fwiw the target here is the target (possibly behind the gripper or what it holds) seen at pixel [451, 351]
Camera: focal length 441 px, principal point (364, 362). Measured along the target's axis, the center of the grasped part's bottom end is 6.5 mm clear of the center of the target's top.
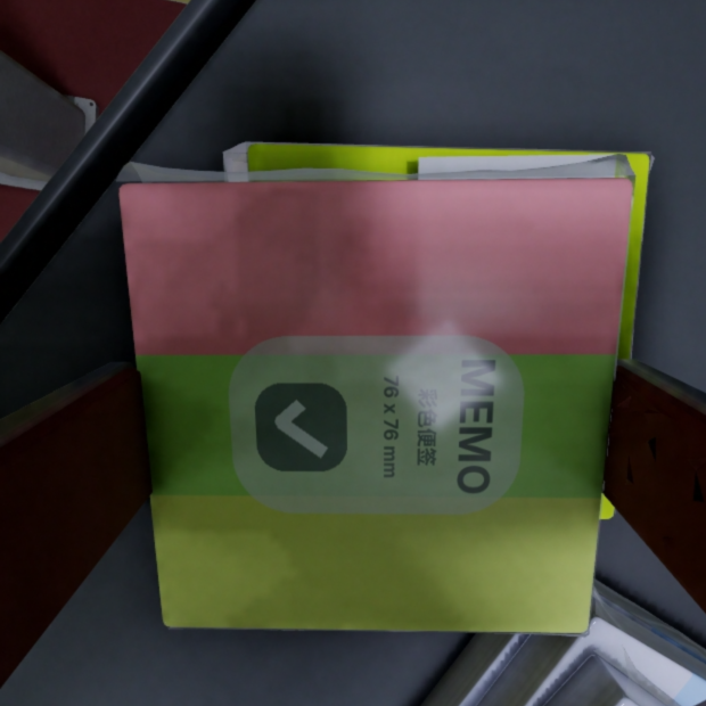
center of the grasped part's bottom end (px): (376, 413)
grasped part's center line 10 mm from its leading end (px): (376, 431)
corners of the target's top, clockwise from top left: (240, 138), (656, 149), (618, 521), (260, 540)
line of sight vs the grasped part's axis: 17.3 degrees
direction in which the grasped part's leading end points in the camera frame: [0.03, -0.18, 0.98]
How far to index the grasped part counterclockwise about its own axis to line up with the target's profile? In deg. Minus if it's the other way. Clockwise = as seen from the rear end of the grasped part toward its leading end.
-0.1
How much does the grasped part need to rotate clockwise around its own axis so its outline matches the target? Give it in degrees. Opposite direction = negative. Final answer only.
0.1
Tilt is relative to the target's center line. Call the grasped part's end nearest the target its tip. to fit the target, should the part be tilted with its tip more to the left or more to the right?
left
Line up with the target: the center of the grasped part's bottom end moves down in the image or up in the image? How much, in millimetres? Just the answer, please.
up, 10.5 mm
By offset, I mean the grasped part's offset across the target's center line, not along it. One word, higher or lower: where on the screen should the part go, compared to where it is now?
higher
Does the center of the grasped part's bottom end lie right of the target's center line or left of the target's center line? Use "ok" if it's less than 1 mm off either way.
left
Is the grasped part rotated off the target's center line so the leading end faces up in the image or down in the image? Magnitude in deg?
up, 0.8 degrees
